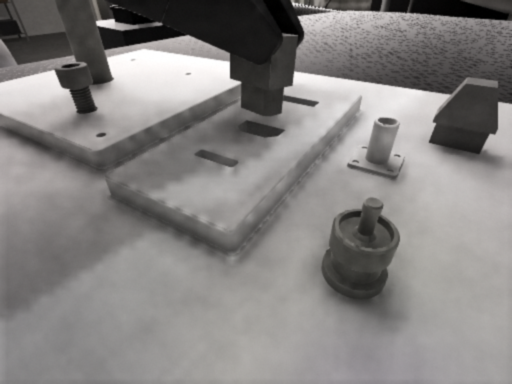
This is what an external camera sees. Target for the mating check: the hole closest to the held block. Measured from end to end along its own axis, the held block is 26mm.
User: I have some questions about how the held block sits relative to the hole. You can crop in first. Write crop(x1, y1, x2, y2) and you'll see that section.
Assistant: crop(180, 30, 310, 160)
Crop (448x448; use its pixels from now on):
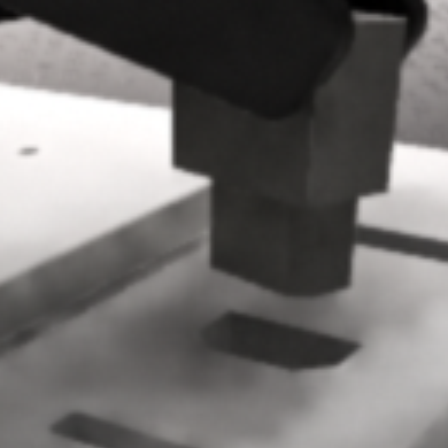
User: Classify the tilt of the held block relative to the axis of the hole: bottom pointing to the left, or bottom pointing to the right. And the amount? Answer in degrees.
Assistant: Left, 3°
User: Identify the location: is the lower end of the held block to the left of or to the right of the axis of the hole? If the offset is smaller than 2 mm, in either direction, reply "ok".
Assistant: ok
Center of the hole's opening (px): (272, 341)
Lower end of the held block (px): (273, 274)
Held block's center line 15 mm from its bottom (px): (280, 132)
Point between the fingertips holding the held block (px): (359, 80)
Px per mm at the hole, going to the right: 8.6
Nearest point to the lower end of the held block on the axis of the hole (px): (272, 276)
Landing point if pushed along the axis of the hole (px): (273, 340)
